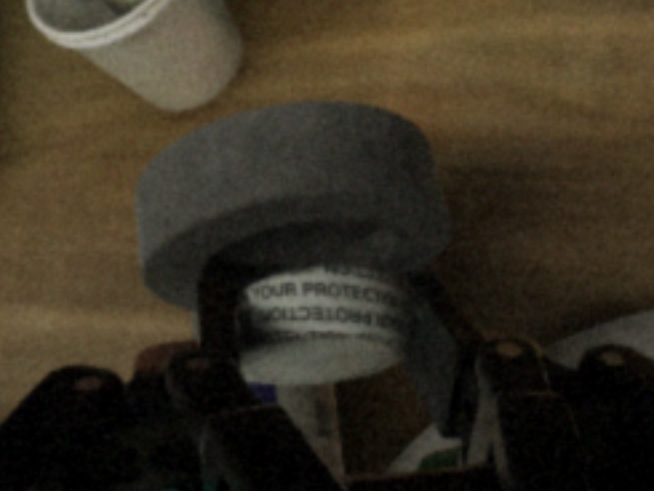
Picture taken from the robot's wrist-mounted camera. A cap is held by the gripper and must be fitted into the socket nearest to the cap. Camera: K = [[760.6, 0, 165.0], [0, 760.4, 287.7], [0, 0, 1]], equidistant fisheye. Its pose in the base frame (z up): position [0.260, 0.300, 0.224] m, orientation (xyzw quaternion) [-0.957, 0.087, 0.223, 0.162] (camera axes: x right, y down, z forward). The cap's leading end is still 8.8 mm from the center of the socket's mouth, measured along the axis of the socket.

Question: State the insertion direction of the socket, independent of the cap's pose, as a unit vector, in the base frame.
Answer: [0.00, 1.00, 0.00]
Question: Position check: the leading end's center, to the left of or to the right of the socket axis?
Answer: Right
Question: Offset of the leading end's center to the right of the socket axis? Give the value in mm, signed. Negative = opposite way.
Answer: 2.3
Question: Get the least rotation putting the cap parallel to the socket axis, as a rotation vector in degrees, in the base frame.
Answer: [4, 0, 2]
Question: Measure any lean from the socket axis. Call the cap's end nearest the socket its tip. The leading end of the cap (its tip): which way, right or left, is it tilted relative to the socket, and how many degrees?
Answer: Right, 3°
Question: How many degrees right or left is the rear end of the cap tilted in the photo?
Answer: 3° left.
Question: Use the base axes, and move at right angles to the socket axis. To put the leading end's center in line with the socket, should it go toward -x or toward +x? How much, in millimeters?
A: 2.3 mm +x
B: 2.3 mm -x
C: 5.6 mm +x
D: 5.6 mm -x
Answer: B
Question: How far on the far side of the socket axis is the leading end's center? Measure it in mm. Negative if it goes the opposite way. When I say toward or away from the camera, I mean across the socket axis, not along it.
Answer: -0.1
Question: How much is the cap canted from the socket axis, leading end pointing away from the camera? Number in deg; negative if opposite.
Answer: 3
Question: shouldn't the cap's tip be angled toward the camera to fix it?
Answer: yes
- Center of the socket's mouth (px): [298, 264]
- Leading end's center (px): [314, 298]
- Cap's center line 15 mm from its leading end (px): [322, 361]
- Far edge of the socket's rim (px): [304, 294]
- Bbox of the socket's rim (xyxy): [200, 220, 395, 298]
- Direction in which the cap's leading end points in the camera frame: [-0.04, -0.92, 0.39]
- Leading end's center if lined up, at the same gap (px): [304, 299]
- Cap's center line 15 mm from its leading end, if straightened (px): [325, 361]
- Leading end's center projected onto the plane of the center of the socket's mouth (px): [308, 262]
